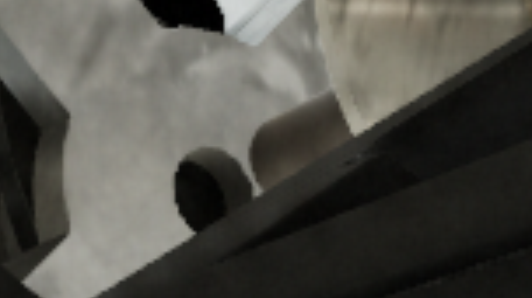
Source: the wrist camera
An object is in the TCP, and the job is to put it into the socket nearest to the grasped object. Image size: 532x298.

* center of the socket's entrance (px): (214, 194)
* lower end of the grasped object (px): (289, 160)
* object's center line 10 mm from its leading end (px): (350, 130)
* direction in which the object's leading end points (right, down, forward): [-0.57, 0.34, 0.75]
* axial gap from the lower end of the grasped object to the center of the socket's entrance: 6 mm
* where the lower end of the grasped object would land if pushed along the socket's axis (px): (245, 180)
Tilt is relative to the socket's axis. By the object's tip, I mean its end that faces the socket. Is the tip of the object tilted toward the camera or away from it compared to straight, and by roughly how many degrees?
Away from the camera, 7°
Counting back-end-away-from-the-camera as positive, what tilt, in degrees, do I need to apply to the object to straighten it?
7 degrees
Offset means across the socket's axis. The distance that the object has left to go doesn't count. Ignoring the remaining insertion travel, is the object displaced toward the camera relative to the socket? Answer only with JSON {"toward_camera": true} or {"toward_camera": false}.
{"toward_camera": false}
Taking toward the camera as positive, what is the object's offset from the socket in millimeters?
-4 mm
